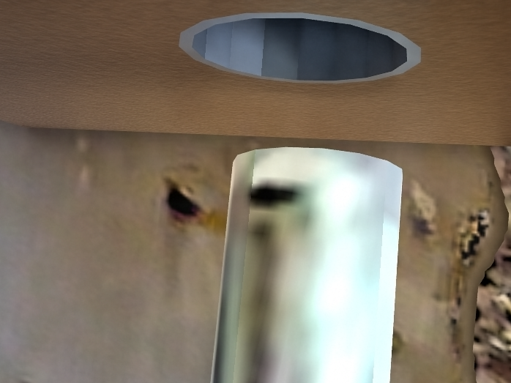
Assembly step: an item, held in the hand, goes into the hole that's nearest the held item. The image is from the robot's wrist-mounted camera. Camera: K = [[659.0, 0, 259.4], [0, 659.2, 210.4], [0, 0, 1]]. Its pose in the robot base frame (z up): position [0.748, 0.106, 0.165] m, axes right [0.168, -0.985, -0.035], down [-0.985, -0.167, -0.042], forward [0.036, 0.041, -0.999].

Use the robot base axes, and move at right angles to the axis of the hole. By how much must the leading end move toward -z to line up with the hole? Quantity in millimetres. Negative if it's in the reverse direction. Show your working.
Move to the right ≈ -2.7 mm, along [0.09, -1.00, 0.03]
Move away from the viewer ≈ -8.1 mm, along [0.00, -0.02, -1.00]
z: -2.7 × 0.03 + -8.1 × -1.0 = 8.0 mm
Answer: -8.0
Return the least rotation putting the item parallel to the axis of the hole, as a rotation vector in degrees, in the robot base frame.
[1, -6, 1]
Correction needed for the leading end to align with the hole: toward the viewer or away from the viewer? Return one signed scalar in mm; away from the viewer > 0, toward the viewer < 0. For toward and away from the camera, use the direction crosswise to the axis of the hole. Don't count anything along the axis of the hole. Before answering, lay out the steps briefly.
Leading end at (317, 169), hole at (298, 54)
Gap along the axis ≈ 9.9 mm
Pushed straight in, it lands at (324, 77)
Its miss has a component of 21.4 px away from the viewer
Scale that way ≈ 2.62 px/mm
Offset = 21.4 / 2.62 = 8.2 mm
Answer: -8.2
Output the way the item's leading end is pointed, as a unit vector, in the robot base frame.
[0.99, 0.08, -0.11]
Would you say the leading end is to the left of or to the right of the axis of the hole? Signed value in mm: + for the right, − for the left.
2.7
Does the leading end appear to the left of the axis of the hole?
No
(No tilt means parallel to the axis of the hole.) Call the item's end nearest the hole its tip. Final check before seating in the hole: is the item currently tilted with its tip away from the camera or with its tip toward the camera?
It is tilted with its tip 6° away from the camera.
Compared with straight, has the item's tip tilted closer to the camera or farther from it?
Farther from the camera.
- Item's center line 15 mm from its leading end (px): (305, 311)
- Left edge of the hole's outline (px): (192, 47)
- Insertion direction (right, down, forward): [0.08, -1.00, 0.04]
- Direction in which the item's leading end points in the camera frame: [0.09, -0.98, 0.15]
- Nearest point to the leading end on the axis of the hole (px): (291, 157)
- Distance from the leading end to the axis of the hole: 8.6 mm
